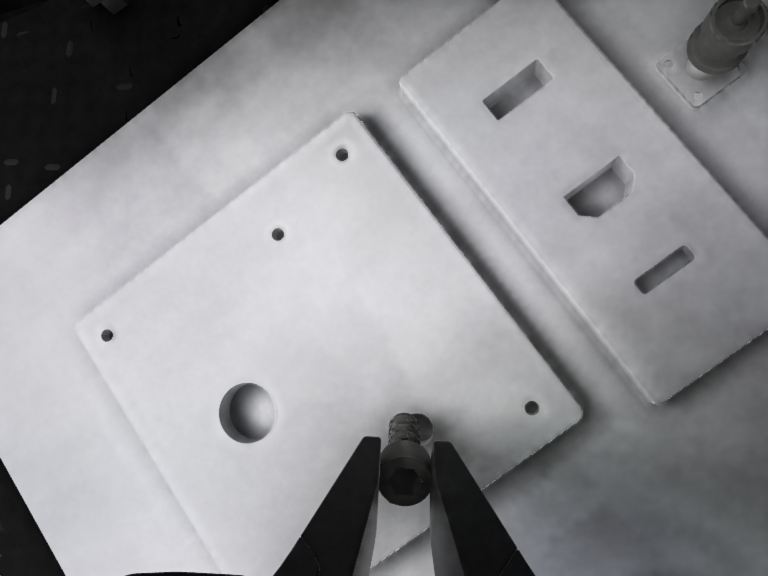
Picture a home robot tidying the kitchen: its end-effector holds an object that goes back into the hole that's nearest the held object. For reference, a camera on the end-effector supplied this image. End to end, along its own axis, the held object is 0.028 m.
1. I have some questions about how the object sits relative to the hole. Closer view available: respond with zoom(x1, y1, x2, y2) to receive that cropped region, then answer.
zoom(330, 380, 450, 500)
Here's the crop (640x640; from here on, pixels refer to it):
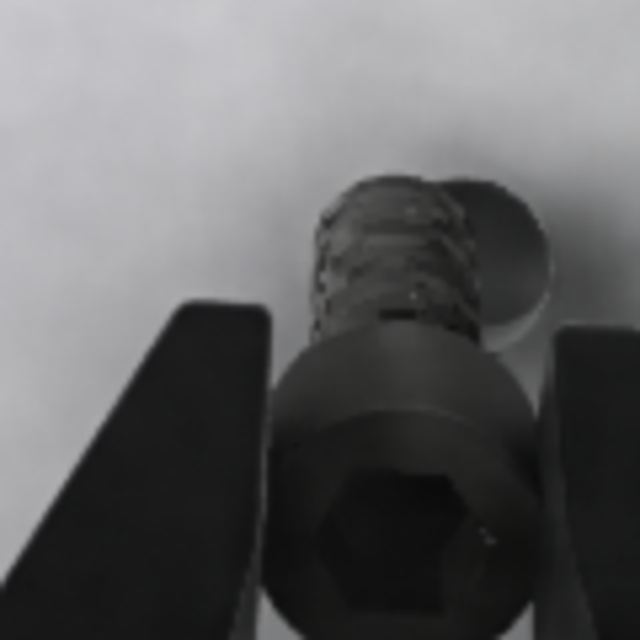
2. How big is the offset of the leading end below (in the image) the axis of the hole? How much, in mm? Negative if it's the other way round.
-1.6
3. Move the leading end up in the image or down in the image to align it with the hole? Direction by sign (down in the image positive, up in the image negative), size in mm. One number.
+1.6
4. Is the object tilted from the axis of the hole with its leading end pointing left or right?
Left
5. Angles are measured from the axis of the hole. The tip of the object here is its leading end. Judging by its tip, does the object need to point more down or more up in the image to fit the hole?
down
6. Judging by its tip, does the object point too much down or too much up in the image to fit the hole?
up
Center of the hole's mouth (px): (464, 266)
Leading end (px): (393, 242)
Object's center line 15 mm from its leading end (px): (396, 388)
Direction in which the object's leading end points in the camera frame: [0.02, -0.23, 0.97]
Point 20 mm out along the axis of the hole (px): (418, 325)
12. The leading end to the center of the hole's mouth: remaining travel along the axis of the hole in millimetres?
Can't tell exactly when looking along the axis: roughly 0 to 10 mm. A look from the side would help.
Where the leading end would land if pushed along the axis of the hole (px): (402, 233)
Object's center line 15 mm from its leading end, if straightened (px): (351, 284)
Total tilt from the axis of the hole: 20 deg
